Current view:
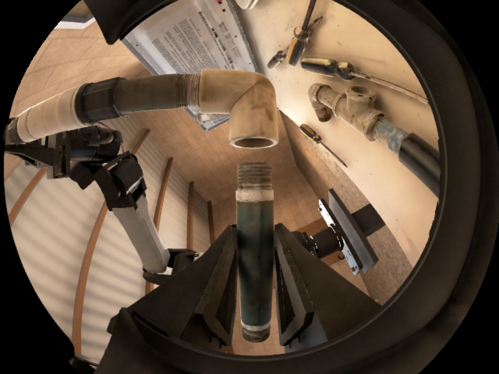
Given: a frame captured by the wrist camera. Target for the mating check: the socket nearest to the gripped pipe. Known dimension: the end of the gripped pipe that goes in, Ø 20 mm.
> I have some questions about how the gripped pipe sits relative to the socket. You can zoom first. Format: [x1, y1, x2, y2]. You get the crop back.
[150, 80, 370, 300]
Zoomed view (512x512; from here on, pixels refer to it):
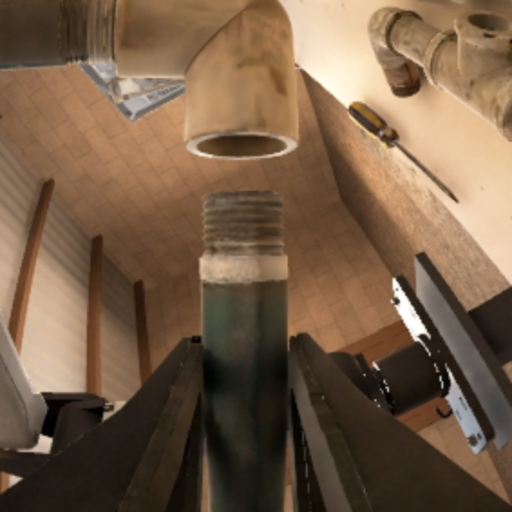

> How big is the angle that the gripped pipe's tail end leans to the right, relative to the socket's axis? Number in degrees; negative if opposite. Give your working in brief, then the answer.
Leading end at (242, 196)
50 mm back along its center line: (245, 397)
If it were straight, that would be at (244, 396)
The difference has a component of 1.3 px to the right
At about 3.95 px/mm, that's 1.3 / 3.95 = 0.3 mm
Its tail end leans asin(0.3 / 50) = 0° that way
So: 0

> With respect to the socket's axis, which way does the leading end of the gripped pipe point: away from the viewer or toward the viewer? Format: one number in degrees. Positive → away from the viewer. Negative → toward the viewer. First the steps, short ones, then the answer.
If it were straight, the gripped pipe would be seen about 83° from end-on
It's seen about 82° from end-on
Its tail end leans 83 - 82 = 1° toward the viewer, so its leading end points away from the viewer
So: 1

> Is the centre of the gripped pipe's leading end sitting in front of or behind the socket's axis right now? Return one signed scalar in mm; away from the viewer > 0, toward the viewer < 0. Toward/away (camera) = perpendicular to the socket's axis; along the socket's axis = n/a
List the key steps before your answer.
Leading end at (242, 196), socket at (241, 147)
Gap along the axis ≈ 11.4 mm
Pushed straight in, it lands at (241, 150)
Its miss has a component of 3.5 px away from the viewer
Scale that way ≈ 0.98 px/mm
Offset = 3.5 / 0.98 = 3.6 mm
So: 3.6

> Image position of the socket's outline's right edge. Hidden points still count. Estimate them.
(286, 147)

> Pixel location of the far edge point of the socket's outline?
(241, 157)

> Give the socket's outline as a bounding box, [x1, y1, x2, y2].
[197, 135, 285, 156]
